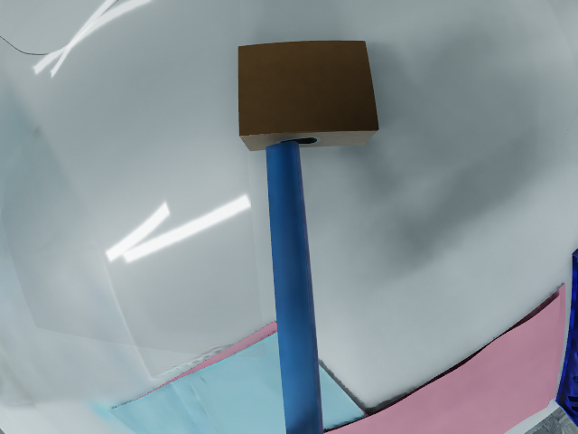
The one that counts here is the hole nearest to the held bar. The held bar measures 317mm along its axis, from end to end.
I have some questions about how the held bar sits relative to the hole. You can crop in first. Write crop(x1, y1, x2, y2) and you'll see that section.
crop(230, 120, 360, 250)
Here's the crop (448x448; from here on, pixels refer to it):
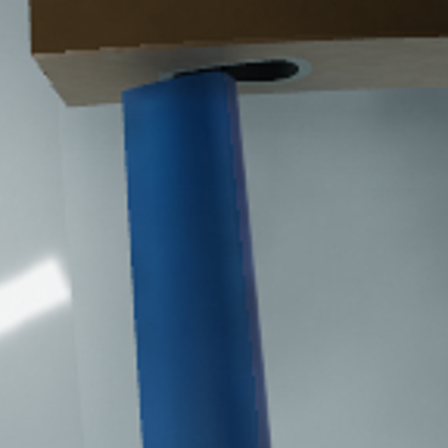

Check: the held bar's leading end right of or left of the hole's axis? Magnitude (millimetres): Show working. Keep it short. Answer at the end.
Leading end at (179, 91), hole at (236, 73)
Gap along the axis ≈ 3.1 mm
Pushed straight in, it lands at (178, 64)
Its miss has a component of 57.0 px left
Scale that way ≈ 8.54 px/mm
Offset = 57.0 / 8.54 = 6.7 mm
So: 6.7 mm left

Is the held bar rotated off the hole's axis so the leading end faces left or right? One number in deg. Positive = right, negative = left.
-1

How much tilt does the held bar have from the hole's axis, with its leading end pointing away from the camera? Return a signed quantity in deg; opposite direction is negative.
15

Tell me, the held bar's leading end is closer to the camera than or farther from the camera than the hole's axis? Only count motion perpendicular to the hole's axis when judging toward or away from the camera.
Closer

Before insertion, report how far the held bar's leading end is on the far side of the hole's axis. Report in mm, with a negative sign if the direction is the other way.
-5.3

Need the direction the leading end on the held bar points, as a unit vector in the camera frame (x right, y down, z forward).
[-0.08, -0.96, 0.27]

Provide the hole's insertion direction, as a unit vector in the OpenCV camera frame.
[-0.06, -1.00, 0.00]
